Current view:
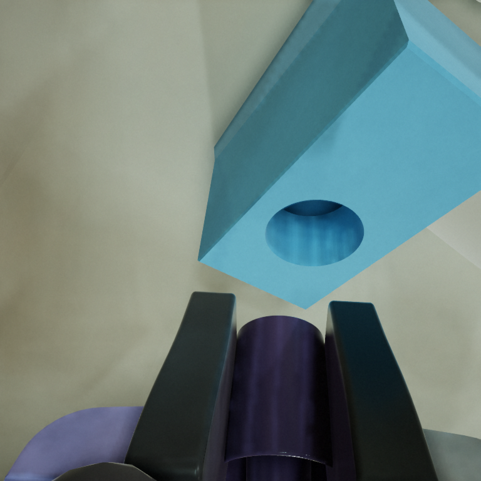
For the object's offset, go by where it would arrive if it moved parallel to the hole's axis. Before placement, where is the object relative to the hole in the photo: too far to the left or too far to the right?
It's too far to the left.

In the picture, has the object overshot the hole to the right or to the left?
It has overshot to the left.

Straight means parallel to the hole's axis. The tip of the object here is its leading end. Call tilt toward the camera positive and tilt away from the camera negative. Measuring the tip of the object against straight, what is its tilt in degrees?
-2°

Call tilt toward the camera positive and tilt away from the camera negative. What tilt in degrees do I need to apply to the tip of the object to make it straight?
+2°

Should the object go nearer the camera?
No

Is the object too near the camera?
Yes

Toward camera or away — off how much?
2.9 mm toward the camera.
